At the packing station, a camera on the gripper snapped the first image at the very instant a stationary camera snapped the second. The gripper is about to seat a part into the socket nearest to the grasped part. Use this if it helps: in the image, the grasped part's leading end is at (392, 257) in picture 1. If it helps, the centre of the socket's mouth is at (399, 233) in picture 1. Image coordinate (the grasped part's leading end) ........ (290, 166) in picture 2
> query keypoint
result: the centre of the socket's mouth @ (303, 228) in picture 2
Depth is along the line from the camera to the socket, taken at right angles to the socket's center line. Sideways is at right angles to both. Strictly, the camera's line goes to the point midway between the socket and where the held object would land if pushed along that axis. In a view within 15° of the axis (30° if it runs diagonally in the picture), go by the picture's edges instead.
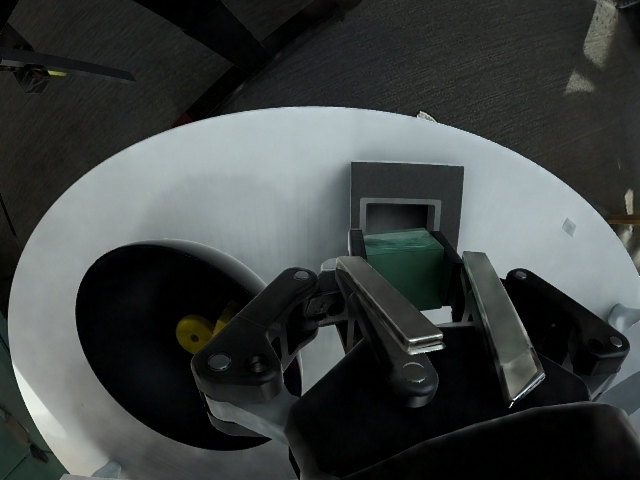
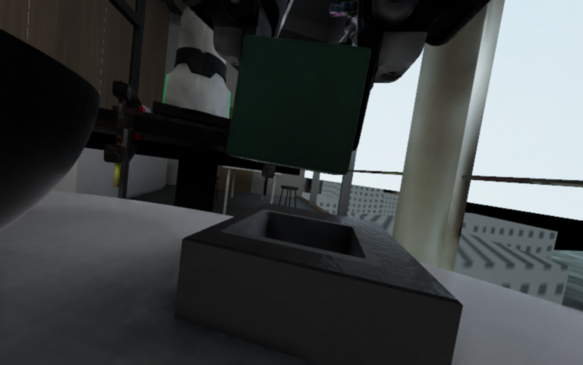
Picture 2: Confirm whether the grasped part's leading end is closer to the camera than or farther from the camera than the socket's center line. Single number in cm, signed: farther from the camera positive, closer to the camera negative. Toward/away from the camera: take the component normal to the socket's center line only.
-0.6
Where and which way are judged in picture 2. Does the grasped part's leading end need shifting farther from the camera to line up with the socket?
yes
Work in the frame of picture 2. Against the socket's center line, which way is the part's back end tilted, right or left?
right
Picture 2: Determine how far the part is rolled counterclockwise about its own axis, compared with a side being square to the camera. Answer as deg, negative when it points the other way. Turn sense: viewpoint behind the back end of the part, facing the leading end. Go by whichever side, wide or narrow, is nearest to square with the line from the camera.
-6.6
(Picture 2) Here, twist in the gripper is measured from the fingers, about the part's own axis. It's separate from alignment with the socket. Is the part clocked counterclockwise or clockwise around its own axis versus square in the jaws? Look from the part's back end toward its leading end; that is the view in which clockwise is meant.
counterclockwise
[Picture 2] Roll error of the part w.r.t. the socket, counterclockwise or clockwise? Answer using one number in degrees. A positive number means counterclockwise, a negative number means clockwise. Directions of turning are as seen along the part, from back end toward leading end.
5.4
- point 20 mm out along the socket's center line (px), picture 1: (405, 242)
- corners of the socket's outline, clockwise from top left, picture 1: (366, 202), (435, 204), (430, 261), (364, 260)
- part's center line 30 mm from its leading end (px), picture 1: (402, 278)
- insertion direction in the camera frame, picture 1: [0.08, -0.29, 0.96]
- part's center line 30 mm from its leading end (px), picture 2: (304, 85)
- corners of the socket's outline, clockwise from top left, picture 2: (234, 230), (268, 211), (352, 227), (366, 259)
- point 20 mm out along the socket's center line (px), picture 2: (310, 180)
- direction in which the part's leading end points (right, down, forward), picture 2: [-0.17, 0.98, 0.06]
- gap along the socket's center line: 2.4 cm
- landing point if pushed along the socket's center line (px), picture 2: (281, 229)
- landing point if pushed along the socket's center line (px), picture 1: (387, 244)
